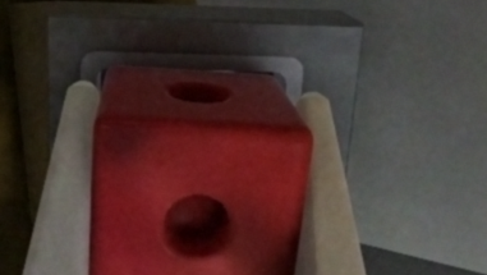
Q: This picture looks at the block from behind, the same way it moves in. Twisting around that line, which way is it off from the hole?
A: Clockwise.
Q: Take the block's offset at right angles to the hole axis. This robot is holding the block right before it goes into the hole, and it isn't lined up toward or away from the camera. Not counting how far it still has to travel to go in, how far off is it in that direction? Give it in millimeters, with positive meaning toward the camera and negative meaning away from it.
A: +3 mm
